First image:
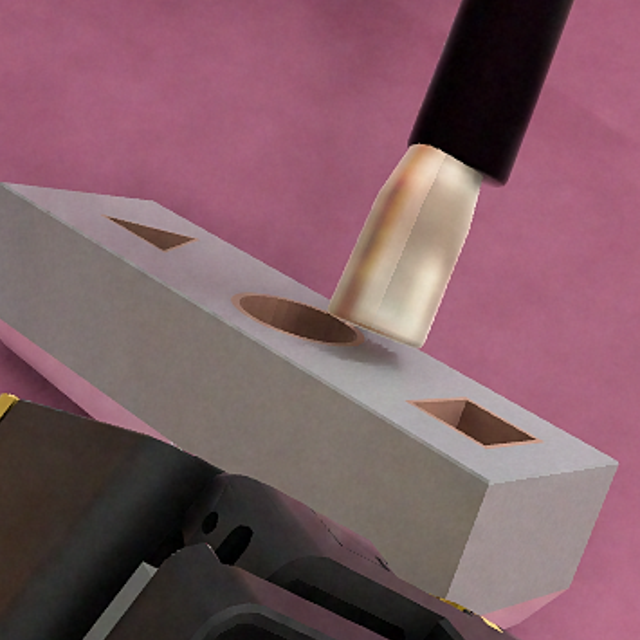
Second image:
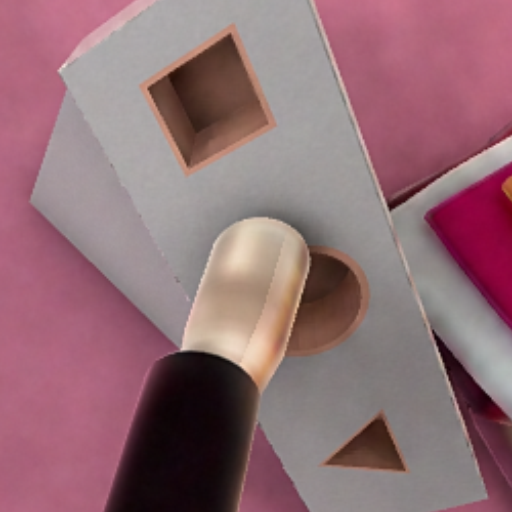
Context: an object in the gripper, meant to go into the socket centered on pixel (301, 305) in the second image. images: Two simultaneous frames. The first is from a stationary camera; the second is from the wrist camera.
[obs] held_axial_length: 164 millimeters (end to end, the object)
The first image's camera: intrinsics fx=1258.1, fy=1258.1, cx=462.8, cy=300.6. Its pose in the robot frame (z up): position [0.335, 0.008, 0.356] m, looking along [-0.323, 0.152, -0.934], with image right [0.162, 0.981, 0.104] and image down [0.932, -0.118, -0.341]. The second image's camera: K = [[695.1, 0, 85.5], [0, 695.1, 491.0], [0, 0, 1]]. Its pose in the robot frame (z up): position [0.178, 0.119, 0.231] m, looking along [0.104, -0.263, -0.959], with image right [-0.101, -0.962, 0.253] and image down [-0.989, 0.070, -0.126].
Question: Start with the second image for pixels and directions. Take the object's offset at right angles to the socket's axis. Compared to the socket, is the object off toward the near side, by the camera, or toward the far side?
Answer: Toward the near side, 17.0 mm.

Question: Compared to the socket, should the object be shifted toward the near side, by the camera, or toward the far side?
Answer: Toward the far side, 17.0 mm.

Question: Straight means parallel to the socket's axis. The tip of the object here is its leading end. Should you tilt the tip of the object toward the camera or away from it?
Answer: away

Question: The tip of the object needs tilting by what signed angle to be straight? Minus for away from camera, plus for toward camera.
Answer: -11°

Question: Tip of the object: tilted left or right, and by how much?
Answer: Right by 9°

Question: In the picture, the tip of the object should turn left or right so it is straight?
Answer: left
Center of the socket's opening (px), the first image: (299, 319)
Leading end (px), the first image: (373, 333)
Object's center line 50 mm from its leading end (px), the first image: (452, 127)
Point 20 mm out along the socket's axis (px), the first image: (326, 238)
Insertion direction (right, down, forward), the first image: [-0.33, 0.92, 0.20]
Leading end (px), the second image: (260, 256)
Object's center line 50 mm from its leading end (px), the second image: (221, 412)
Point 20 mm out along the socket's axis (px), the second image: (304, 347)
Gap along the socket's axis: 4.9 mm
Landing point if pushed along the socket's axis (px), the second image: (260, 247)
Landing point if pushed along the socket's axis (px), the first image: (366, 353)

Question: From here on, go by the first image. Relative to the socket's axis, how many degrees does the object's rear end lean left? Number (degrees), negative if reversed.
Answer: -2

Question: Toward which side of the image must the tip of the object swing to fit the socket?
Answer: Right

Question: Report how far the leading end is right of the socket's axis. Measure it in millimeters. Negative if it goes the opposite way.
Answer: 17.0
